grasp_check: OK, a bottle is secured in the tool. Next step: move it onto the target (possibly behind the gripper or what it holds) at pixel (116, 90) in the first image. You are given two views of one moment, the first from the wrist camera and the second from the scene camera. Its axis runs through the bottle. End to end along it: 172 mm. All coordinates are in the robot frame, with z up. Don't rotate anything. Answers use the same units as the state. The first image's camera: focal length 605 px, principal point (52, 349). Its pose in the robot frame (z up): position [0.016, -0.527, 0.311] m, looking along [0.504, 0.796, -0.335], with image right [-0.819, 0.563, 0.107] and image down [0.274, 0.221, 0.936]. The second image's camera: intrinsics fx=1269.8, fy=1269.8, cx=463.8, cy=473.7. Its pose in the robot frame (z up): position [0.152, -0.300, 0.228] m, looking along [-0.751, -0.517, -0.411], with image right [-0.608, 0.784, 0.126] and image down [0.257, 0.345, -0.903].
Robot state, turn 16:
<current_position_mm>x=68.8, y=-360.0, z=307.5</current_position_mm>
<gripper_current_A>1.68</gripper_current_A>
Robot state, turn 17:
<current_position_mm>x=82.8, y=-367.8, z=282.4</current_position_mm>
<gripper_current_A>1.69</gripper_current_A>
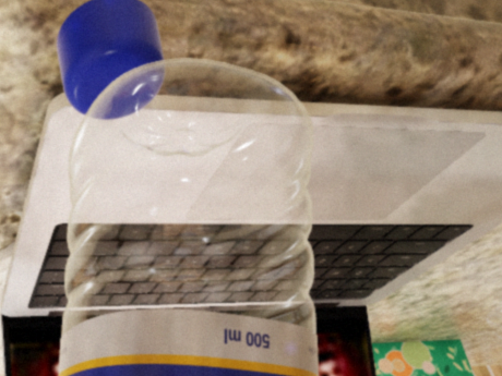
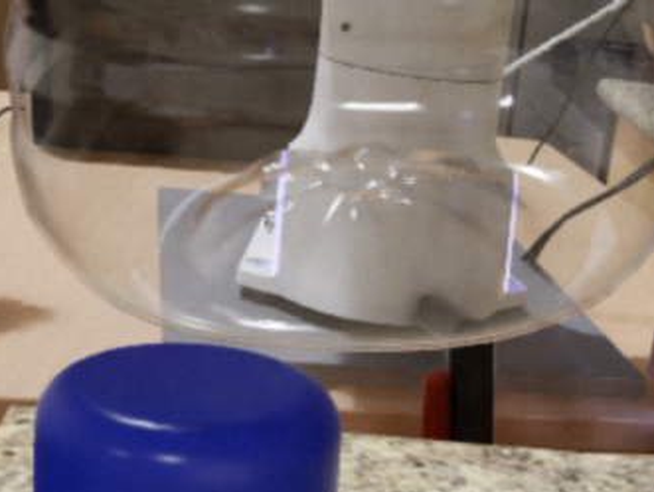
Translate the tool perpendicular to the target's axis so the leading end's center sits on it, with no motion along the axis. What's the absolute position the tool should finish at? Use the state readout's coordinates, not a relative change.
x=98.9, y=-374.5, z=282.4
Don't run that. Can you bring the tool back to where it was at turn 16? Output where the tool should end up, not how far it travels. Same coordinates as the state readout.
x=68.8, y=-360.0, z=307.5
